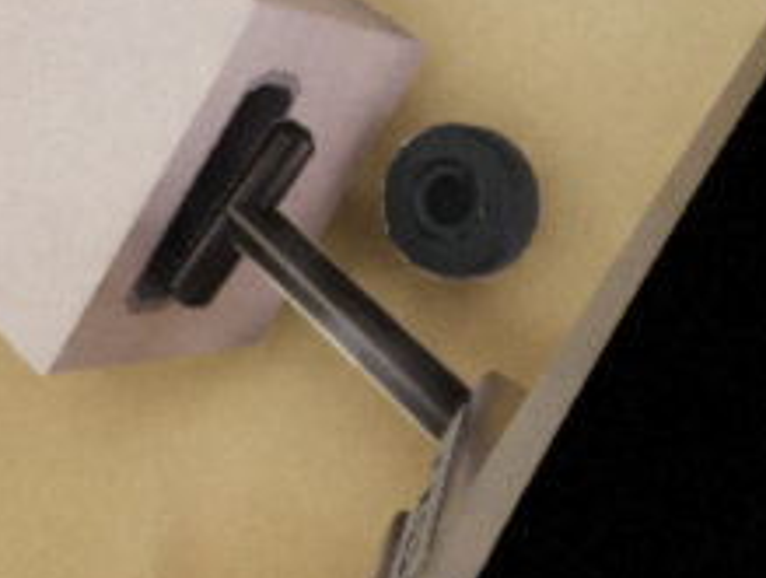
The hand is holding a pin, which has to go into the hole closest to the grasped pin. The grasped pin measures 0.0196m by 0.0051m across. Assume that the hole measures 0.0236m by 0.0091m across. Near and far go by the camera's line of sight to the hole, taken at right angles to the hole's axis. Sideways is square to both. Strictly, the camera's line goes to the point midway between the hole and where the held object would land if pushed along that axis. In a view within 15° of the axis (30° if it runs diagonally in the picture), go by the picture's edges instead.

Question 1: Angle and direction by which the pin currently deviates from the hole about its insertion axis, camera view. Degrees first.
6° clockwise
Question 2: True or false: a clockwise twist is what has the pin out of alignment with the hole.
True
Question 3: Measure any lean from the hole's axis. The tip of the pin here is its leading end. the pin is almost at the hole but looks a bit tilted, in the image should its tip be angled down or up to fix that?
its tip should be angled down.
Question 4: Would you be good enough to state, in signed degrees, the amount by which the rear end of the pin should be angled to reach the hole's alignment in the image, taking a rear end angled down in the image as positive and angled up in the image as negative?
-3°
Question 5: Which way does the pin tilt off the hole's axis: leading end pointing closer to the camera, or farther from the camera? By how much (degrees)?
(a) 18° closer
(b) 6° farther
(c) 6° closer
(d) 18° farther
b
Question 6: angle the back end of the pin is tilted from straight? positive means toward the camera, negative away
+6°
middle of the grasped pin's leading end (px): (226, 198)
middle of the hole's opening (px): (215, 193)
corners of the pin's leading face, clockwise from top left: (273, 106), (297, 116), (180, 288), (153, 282)
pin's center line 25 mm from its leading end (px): (412, 376)
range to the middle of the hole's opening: 13.4 cm
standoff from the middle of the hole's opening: 1.1 mm
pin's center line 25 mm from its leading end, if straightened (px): (431, 369)
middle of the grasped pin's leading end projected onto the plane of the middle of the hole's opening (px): (218, 191)
